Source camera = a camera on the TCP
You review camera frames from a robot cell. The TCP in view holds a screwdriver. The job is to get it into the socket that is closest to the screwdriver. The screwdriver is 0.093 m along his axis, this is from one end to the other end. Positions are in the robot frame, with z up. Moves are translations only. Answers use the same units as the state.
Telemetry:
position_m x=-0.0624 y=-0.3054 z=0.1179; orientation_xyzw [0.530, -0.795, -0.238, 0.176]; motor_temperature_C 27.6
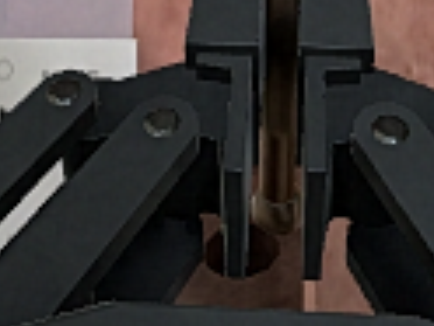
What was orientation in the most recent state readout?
[0.530, -0.795, -0.238, 0.176]

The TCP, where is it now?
x=-0.0624 y=-0.3054 z=0.1179
